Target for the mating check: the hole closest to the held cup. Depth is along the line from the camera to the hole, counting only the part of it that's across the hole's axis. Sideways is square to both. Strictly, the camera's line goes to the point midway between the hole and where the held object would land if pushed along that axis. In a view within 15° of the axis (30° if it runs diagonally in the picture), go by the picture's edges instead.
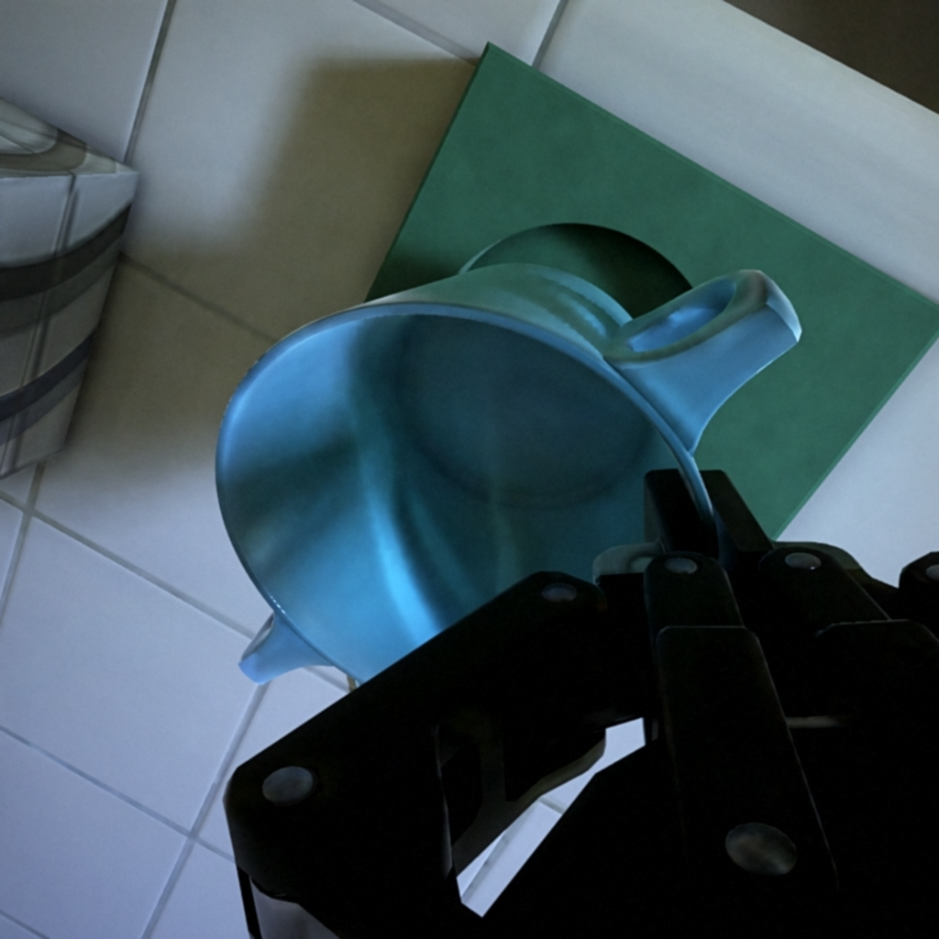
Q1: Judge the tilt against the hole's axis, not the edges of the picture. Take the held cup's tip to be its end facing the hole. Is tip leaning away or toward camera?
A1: toward
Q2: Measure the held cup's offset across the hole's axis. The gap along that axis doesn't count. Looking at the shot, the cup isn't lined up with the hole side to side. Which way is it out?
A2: Left
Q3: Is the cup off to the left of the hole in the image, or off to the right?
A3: It's off to the left.
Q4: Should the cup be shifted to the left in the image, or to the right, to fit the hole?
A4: It should be shifted to the right.
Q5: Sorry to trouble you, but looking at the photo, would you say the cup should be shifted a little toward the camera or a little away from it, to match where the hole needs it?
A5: toward
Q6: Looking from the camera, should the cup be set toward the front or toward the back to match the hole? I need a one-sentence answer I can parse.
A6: It should be set toward the front.
